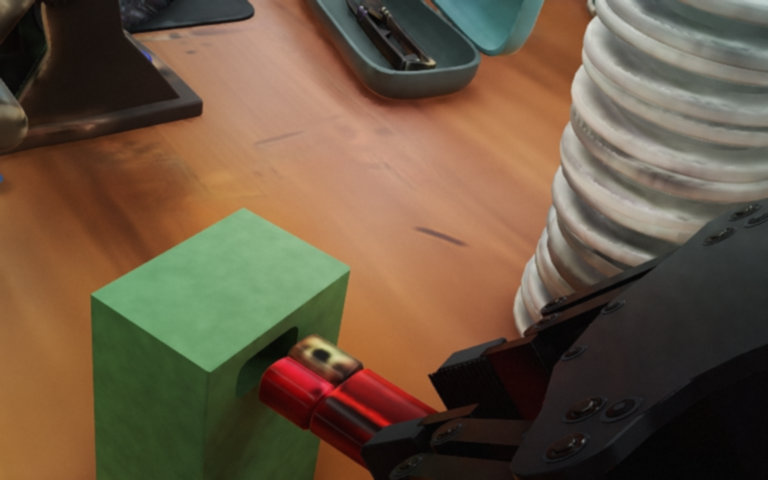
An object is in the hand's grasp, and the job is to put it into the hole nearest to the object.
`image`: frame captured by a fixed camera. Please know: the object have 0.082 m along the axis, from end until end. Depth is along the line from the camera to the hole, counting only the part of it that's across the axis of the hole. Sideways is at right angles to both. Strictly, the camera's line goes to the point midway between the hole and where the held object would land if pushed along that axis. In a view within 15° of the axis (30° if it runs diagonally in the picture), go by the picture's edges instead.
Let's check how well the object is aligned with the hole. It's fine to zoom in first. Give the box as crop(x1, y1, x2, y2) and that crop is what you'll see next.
crop(160, 270, 370, 480)
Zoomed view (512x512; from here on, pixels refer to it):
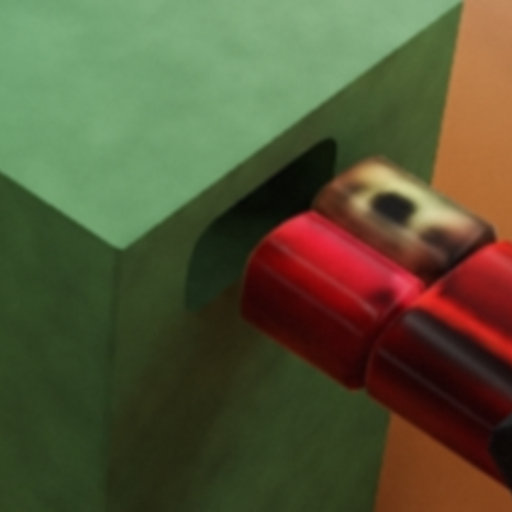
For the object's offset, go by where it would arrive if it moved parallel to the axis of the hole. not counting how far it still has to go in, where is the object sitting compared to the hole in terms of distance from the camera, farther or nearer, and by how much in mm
farther, 3.5 mm
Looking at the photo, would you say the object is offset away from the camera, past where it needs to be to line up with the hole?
Yes
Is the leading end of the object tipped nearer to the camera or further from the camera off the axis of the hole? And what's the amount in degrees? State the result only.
further, 1°
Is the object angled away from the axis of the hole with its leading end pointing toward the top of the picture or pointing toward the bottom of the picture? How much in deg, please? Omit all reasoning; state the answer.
0°
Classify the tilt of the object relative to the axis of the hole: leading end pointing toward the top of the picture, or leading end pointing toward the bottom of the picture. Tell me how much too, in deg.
0°
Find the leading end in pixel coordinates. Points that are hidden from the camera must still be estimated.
(302, 226)
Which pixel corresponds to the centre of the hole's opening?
(263, 221)
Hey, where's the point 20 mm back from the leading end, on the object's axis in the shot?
(467, 331)
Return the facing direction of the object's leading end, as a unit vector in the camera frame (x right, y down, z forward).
[-0.81, -0.44, 0.39]
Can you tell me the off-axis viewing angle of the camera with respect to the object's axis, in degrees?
65°
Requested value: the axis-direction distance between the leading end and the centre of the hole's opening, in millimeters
2.2 mm
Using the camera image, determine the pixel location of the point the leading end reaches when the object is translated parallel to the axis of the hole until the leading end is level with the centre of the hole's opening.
(285, 215)
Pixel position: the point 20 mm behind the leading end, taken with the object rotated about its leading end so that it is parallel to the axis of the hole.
(468, 330)
